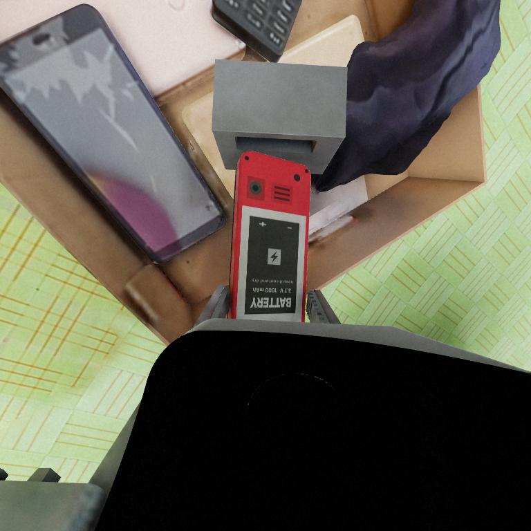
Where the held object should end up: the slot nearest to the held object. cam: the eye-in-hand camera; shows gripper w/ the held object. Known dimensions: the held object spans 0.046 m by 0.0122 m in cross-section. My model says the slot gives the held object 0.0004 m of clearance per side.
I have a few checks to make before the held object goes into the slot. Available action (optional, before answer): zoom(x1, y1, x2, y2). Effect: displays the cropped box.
zoom(130, 70, 420, 360)
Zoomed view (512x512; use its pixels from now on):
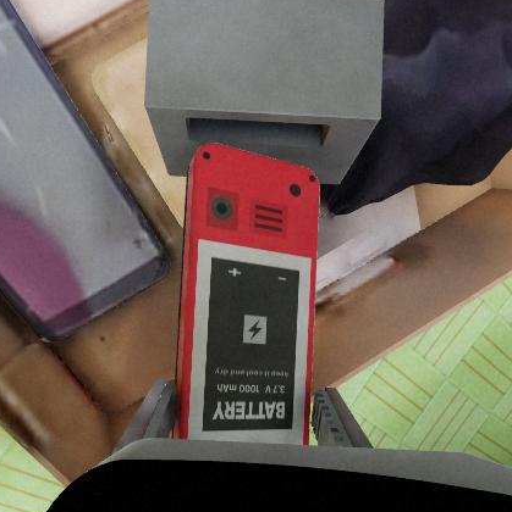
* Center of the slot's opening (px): [256, 133]
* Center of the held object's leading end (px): [256, 162]
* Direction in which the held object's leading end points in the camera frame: [0.05, -1.00, 0.04]
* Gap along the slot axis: 7.8 mm
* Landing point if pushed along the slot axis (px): [257, 140]
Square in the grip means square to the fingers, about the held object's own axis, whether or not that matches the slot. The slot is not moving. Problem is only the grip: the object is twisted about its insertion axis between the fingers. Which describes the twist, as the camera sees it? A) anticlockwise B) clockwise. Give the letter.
B
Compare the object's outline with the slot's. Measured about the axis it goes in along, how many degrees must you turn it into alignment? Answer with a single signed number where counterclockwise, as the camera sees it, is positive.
+21 degrees
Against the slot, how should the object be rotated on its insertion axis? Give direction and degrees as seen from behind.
Anticlockwise 21°
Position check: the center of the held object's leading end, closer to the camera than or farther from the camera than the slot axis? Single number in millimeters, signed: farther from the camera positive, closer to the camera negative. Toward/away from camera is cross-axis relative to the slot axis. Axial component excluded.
4.2
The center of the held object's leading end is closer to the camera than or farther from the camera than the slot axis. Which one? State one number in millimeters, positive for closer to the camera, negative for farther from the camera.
-4.2
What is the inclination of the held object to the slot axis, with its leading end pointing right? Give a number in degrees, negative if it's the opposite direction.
1
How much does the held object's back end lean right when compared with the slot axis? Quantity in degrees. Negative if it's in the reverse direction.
-1
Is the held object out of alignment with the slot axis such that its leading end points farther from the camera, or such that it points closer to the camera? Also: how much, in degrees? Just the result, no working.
0°
